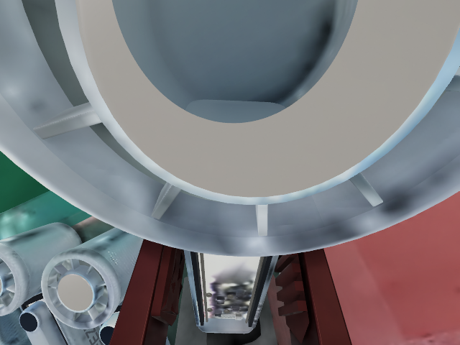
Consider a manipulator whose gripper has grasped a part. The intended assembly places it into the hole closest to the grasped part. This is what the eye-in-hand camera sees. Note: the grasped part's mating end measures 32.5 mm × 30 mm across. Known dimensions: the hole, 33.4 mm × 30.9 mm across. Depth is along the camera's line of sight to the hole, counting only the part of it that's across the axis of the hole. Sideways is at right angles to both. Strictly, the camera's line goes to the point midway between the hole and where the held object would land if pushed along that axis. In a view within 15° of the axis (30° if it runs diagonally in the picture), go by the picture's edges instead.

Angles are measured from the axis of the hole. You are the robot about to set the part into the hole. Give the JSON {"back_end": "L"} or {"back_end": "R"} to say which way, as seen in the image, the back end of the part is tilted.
{"back_end": "R"}

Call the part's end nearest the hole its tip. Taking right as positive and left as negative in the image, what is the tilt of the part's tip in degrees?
-16°

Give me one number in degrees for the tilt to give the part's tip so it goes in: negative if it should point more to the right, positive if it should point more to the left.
-16°

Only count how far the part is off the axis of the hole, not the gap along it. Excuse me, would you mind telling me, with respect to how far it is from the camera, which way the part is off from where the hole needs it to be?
Too far from the camera

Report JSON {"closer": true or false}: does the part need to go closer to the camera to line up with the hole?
{"closer": true}

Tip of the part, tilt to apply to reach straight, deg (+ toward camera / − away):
23°

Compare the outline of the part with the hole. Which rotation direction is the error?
Clockwise

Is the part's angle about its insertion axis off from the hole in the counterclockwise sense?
No.

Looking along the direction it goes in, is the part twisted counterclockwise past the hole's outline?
No.

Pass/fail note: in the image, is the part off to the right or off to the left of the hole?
Off to the right

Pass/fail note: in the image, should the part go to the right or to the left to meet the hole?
To the left
